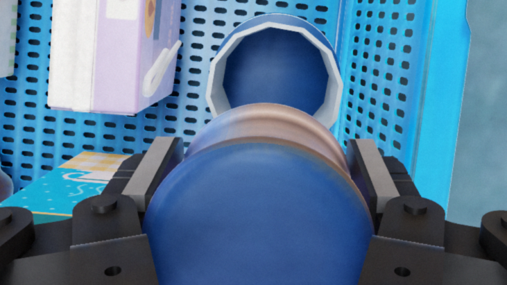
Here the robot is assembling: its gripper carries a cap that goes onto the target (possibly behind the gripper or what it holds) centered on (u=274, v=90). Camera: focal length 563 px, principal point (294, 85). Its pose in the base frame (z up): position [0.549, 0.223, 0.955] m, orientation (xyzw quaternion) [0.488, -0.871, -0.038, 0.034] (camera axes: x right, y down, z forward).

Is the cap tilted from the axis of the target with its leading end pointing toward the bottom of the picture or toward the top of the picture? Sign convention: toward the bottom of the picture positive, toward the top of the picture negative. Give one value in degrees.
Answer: -6.3
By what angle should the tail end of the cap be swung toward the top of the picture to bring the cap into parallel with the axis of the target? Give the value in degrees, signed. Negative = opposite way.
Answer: +6.3
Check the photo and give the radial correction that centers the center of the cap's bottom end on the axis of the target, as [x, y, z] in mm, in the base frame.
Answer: [19.7, -15.0, 0.0]
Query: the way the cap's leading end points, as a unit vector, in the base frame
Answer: [0.09, -0.07, -0.99]
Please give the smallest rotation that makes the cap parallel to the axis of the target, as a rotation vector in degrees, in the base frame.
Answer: [4, 5, 0]
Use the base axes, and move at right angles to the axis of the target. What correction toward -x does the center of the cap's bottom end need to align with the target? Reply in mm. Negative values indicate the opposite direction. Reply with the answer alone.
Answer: -20
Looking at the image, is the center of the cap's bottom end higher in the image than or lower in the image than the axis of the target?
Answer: lower
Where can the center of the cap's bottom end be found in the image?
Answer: (265, 186)
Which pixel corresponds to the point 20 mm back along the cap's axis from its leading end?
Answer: (261, 218)
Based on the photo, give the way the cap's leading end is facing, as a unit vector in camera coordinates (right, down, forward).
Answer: [-0.01, -0.21, 0.98]
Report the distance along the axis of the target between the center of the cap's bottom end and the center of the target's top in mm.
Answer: Can't tell exactly from nearly end-on: probably 10 to 28 mm. A look from the side would help.
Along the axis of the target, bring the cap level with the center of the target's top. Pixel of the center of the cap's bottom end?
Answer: (266, 172)
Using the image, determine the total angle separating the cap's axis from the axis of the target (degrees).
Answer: 6.4°
